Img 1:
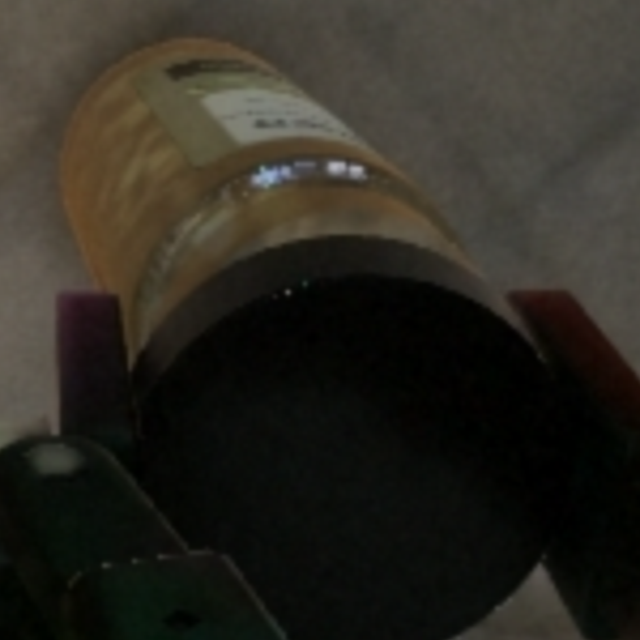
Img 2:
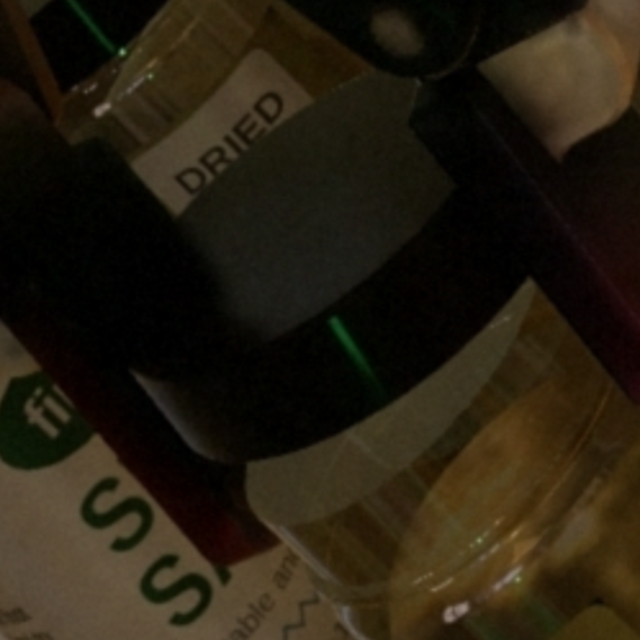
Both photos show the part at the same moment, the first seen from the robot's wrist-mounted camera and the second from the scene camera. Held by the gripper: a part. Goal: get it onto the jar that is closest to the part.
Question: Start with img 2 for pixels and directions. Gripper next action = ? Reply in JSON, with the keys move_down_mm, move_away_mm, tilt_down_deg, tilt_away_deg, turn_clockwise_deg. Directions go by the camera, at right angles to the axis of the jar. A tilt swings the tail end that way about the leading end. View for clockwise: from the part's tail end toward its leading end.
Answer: {"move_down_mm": 4.1, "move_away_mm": -1.9, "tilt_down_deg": 7, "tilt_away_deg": 1, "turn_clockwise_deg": 0}
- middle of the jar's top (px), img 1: (337, 374)
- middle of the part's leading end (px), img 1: (331, 433)
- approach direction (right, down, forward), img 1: [-0.13, -0.34, 0.93]
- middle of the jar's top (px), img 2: (389, 370)
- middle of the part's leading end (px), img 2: (375, 294)
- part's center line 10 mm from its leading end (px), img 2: (312, 214)
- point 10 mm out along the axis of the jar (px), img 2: (316, 300)
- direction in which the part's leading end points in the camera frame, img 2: [0.54, 0.73, 0.42]
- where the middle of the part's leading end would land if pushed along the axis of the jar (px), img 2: (414, 332)
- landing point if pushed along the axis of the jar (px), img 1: (316, 411)
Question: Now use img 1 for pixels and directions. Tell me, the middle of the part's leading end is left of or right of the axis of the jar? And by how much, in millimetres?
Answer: 2.0 mm left
